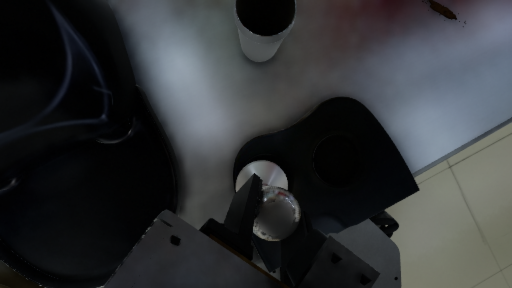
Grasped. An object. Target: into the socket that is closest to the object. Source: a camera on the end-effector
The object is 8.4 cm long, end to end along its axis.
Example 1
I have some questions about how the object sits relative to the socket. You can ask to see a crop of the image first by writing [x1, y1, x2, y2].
[200, 140, 310, 250]
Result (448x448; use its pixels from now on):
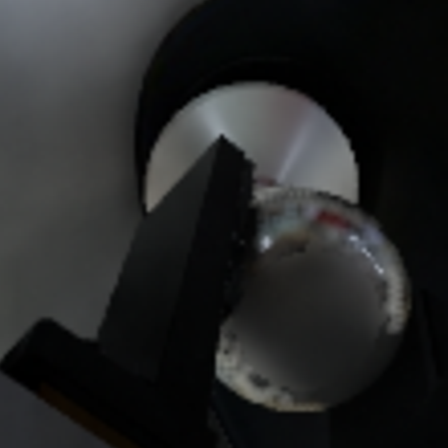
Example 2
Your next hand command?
Swing the object's back end 2 degrees left and 8 degrees up in the image, pivoting on its leading end. Move the object 6.4 mm right and 2.2 mm up in the image. Then slide it straight in.
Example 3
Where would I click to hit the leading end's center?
(250,185)
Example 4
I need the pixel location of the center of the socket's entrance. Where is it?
(269,171)
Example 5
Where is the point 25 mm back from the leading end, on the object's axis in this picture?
(263,215)
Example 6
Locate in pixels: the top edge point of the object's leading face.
(252,81)
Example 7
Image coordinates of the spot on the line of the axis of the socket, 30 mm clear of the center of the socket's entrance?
(282,189)
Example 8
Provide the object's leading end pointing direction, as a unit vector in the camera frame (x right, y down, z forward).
[-0.11, -0.12, 0.99]
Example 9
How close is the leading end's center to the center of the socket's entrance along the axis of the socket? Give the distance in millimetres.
Can't tell exactly when looking along the axis: probably 2 to 29 mm. A side view would help.
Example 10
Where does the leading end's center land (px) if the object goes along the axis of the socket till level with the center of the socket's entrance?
(247,179)
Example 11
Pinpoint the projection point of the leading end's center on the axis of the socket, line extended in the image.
(273,177)
